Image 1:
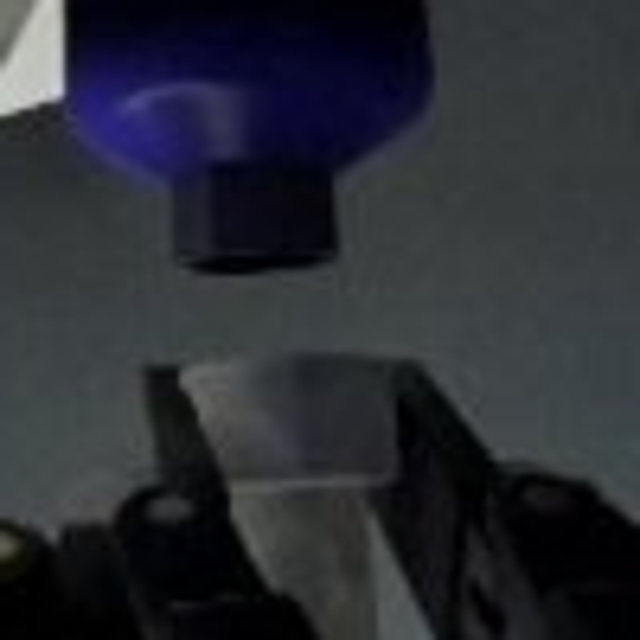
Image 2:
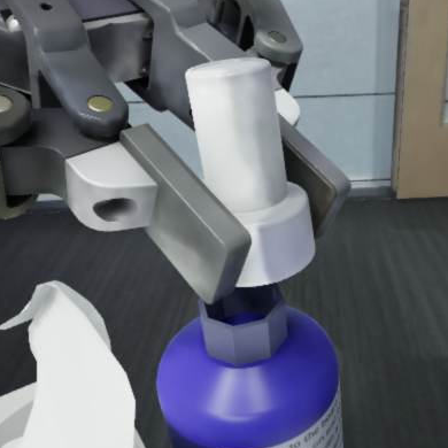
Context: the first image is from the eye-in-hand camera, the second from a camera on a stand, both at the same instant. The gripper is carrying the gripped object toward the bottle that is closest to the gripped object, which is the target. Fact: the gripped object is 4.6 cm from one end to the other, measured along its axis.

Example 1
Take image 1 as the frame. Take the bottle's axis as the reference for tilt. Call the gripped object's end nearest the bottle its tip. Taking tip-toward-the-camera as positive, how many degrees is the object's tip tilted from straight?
-5 degrees

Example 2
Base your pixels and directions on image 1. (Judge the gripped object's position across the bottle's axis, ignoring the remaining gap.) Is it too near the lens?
No

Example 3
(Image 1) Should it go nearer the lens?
Yes

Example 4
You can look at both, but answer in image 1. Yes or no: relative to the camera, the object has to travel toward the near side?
Yes

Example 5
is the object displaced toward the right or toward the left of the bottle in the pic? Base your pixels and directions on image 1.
toward the right
